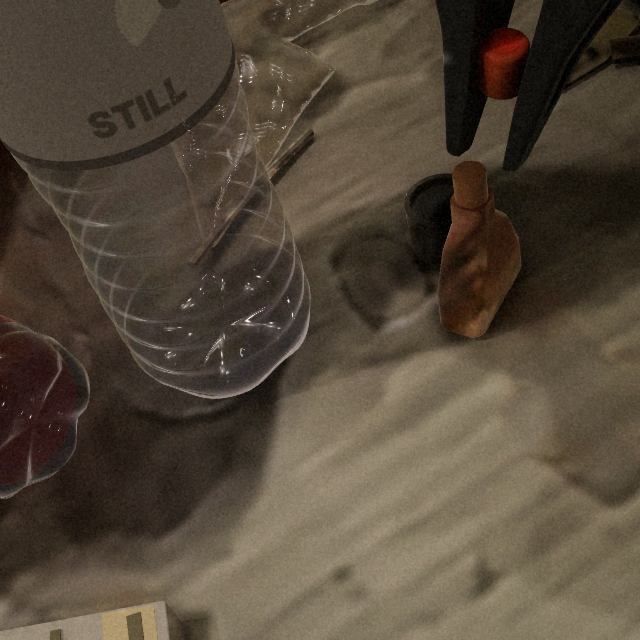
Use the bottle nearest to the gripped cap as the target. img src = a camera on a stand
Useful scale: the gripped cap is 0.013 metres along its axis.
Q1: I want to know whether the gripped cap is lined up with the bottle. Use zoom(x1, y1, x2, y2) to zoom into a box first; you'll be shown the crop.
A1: zoom(380, 0, 640, 260)
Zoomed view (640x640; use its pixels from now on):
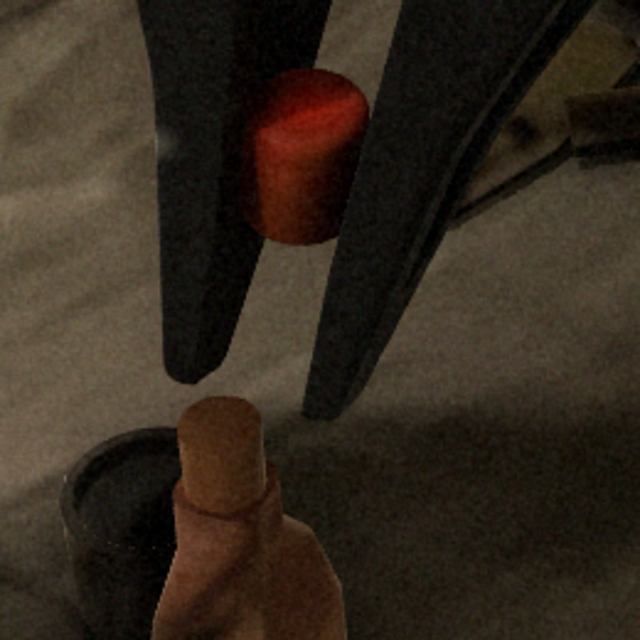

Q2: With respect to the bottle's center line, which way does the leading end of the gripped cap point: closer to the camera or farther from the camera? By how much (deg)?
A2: farther, 7.5 degrees

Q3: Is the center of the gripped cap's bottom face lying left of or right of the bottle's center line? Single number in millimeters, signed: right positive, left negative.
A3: 10

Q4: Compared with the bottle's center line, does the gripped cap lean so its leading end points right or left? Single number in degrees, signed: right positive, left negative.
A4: -5.0

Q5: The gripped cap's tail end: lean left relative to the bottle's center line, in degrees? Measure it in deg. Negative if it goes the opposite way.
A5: -5.0

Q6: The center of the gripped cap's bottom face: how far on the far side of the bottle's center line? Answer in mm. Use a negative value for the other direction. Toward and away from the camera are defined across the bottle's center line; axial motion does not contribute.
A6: 1

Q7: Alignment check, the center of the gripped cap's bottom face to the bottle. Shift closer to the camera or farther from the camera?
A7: closer
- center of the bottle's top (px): (219,424)
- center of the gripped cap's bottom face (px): (300,205)
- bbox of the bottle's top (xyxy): [177, 395, 260, 453]
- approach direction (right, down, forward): [0.20, 0.61, 0.77]
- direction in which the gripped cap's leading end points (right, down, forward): [0.11, 0.50, 0.86]
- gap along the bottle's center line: 28 mm
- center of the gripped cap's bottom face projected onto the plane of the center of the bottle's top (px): (313,409)
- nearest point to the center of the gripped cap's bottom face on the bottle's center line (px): (198,222)
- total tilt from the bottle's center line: 9.1 degrees
